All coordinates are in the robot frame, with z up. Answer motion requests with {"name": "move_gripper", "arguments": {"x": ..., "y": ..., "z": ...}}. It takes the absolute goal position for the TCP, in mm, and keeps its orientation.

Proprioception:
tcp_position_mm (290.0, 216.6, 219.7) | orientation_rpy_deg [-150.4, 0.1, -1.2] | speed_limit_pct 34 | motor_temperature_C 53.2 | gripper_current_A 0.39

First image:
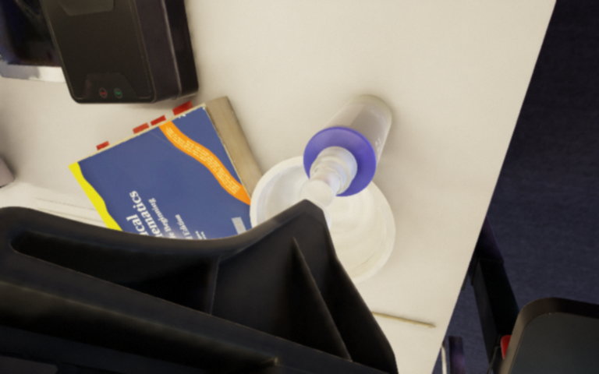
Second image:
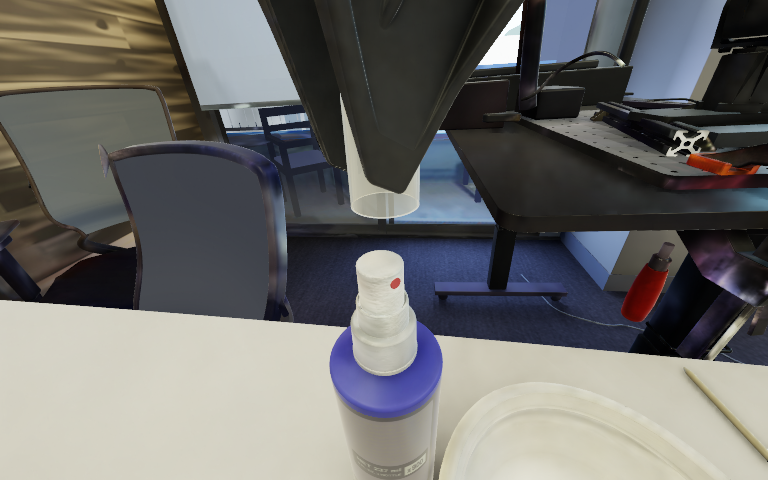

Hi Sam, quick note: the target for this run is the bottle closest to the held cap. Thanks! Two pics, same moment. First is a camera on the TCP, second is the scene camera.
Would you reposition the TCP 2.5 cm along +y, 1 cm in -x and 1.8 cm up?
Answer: {"name": "move_gripper", "arguments": {"x": 280.0, "y": 241.6, "z": 237.7}}
